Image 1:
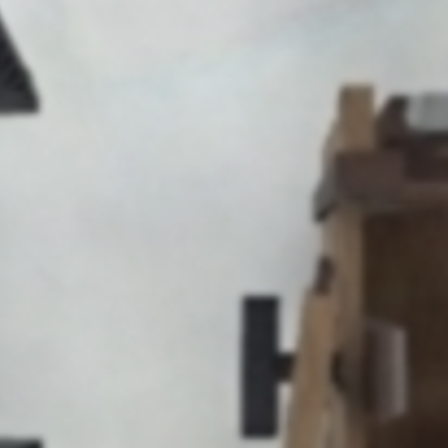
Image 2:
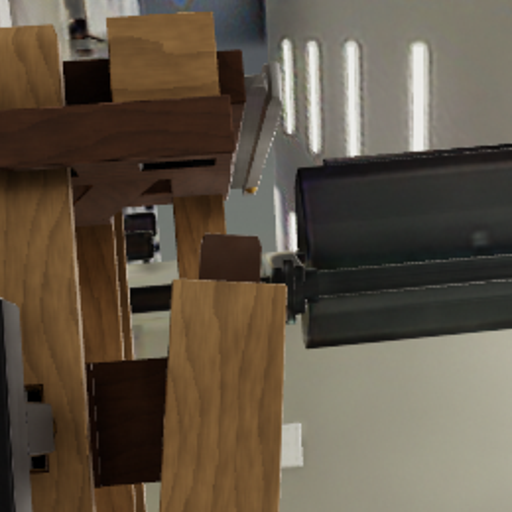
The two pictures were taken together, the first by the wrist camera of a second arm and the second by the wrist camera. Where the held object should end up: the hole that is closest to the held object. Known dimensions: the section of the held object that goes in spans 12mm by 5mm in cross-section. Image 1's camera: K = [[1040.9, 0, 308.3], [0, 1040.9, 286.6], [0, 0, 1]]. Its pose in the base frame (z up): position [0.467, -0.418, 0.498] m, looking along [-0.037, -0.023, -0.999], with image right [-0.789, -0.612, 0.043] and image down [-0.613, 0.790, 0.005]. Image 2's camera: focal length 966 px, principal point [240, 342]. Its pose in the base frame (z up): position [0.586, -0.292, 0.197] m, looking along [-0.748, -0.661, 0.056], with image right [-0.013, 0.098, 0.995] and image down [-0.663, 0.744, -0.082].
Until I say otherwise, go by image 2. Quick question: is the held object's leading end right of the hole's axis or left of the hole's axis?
right
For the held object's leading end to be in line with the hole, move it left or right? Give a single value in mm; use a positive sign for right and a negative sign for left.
-9.7
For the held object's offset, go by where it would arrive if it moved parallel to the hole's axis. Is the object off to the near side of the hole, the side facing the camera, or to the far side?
near
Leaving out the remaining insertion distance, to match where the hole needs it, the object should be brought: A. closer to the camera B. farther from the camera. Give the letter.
B
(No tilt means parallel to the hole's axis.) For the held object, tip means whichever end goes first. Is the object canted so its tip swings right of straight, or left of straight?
Right
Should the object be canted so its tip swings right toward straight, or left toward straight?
Left
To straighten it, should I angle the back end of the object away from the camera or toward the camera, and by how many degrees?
Away from the camera, 8 degrees
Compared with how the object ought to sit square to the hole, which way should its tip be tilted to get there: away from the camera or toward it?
Toward it
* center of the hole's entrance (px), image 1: [356, 196]
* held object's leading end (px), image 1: [325, 256]
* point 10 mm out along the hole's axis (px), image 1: [357, 231]
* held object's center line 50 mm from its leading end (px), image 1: [303, 429]
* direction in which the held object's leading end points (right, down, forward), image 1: [0.13, -0.98, -0.13]
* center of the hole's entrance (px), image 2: [177, 164]
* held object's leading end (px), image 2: [231, 236]
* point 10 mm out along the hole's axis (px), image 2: [181, 212]
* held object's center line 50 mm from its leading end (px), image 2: [219, 492]
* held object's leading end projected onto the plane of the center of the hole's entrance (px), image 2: [224, 149]
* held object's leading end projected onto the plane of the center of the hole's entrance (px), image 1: [325, 194]
